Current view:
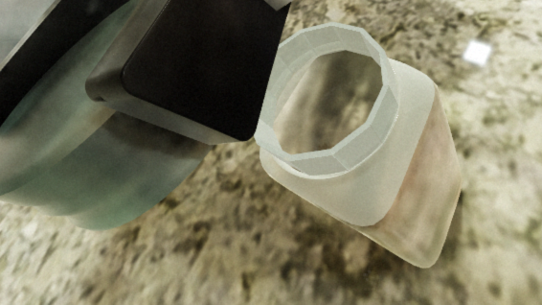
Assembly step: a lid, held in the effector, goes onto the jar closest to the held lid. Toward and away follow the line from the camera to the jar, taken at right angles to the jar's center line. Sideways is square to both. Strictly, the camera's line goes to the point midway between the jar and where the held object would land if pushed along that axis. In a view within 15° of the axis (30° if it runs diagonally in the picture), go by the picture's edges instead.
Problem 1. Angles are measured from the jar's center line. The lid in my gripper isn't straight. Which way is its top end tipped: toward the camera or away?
Away from the camera.
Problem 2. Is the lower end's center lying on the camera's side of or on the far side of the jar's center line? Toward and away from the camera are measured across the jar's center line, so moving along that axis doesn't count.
far side
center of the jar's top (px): (314, 82)
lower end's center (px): (168, 106)
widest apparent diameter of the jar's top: 157 px
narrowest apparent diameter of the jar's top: 122 px
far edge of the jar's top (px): (269, 52)
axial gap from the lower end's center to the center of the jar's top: 18.9 mm
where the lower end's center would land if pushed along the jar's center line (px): (222, 139)
